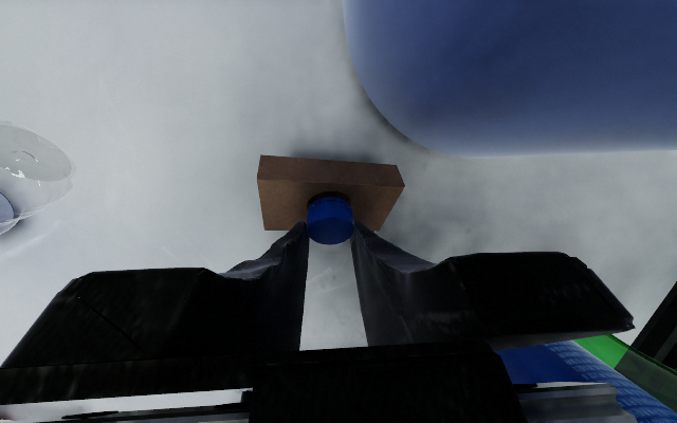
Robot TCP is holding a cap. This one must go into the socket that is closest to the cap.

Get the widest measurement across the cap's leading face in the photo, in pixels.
45 px
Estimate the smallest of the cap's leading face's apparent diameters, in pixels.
30 px
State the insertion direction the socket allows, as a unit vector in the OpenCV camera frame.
[-0.11, -0.79, 0.61]
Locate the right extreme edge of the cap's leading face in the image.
(352, 211)
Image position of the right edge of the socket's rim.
(352, 204)
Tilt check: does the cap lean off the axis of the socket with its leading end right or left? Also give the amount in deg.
Right, 3°
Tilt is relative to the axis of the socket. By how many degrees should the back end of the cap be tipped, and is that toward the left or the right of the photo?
3°, toward the right.
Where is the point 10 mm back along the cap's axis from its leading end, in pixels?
(330, 225)
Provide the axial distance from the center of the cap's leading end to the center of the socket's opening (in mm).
4.9 mm
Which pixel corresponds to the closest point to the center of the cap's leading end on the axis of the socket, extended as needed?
(330, 212)
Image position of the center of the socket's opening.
(329, 206)
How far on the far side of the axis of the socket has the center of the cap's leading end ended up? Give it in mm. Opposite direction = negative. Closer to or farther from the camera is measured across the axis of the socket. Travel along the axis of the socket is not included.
0.5
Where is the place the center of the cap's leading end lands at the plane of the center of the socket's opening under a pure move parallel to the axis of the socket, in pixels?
(329, 207)
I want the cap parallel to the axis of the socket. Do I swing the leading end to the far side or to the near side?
Near side
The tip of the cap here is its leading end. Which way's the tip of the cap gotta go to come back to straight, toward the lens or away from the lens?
Toward
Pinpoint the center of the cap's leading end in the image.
(330, 213)
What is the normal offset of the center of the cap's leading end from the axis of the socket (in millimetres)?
0.6 mm
